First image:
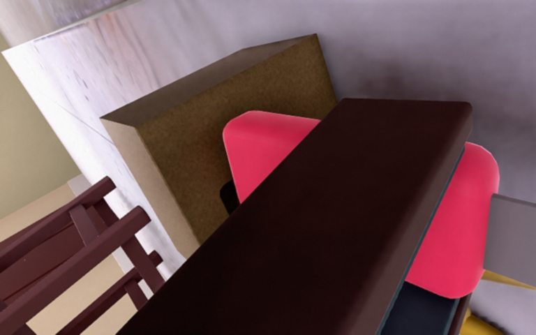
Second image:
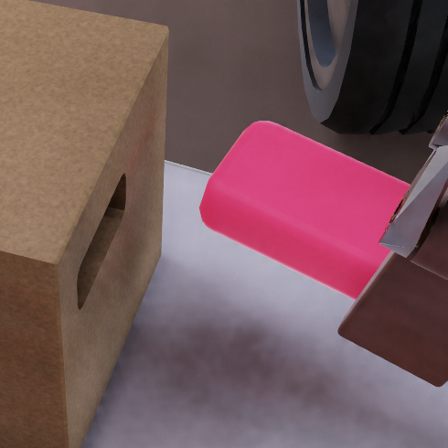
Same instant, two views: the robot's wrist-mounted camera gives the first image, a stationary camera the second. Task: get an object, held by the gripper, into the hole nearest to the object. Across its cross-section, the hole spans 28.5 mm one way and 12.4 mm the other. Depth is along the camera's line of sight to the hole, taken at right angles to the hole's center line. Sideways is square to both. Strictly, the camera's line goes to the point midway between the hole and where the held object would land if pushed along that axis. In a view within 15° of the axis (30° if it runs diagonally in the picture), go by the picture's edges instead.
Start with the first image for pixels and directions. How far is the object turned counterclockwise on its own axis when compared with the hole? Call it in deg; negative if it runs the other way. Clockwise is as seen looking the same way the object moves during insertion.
-6
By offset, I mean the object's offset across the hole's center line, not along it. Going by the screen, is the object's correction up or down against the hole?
The correction is down on the screen.
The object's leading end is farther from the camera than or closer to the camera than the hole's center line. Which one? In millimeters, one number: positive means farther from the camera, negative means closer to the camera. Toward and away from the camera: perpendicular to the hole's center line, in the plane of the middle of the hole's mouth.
-20.3
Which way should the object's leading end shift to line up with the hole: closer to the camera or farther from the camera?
Farther
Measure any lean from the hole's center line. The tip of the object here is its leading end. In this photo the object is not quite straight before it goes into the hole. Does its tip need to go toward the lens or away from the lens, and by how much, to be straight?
Away from the lens, 13°
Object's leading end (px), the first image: (242, 161)
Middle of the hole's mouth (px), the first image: (249, 215)
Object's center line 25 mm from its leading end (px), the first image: (319, 183)
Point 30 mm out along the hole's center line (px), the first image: (308, 245)
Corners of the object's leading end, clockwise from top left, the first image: (216, 126), (246, 110), (264, 190), (238, 208)
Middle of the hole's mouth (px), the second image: (102, 240)
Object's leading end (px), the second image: (222, 165)
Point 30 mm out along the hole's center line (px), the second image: (257, 278)
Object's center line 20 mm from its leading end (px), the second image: (316, 209)
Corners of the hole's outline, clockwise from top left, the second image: (125, 166), (125, 210), (78, 316), (76, 273)
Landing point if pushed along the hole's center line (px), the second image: (141, 148)
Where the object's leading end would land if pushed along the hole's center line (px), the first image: (215, 153)
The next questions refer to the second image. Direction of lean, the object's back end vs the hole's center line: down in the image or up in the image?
Down
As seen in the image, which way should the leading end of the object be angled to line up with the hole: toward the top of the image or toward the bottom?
bottom
